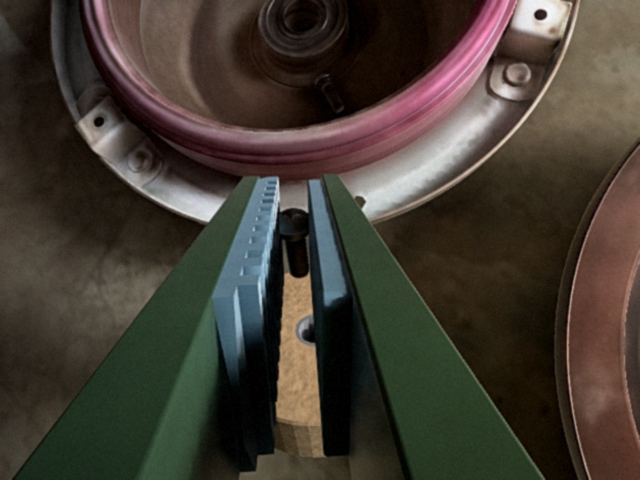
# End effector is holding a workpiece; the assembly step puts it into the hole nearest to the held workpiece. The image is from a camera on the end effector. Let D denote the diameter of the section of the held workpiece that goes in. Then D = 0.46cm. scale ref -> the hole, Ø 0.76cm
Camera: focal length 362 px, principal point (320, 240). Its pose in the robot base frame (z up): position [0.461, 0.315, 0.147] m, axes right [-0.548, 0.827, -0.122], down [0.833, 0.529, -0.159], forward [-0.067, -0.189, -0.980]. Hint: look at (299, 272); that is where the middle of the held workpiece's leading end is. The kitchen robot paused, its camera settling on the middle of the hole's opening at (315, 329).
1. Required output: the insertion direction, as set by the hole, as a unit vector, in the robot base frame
[0.59, 0.36, -0.72]
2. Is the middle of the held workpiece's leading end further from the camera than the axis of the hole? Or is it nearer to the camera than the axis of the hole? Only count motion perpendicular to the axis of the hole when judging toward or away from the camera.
Further
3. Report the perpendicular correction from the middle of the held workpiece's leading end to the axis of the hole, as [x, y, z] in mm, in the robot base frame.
[2.5, 5.9, 5.1]
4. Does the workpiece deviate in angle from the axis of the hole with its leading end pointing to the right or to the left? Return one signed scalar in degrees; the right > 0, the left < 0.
1
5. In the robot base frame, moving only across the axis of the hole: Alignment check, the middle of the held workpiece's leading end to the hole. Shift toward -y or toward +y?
+y
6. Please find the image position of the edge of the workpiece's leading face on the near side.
(300, 279)
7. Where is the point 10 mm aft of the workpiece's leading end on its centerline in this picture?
(294, 237)
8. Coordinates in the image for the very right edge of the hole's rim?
(331, 327)
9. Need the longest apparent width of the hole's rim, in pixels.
33
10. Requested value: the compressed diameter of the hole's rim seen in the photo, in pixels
26
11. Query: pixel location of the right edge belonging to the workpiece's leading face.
(309, 270)
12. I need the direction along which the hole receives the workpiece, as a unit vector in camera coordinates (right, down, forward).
[0.06, 0.80, 0.60]
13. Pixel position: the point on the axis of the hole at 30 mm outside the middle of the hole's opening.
(303, 222)
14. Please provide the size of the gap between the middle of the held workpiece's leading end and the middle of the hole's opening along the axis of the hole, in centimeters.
1.10
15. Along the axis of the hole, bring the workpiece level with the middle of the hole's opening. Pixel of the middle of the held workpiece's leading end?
(304, 305)
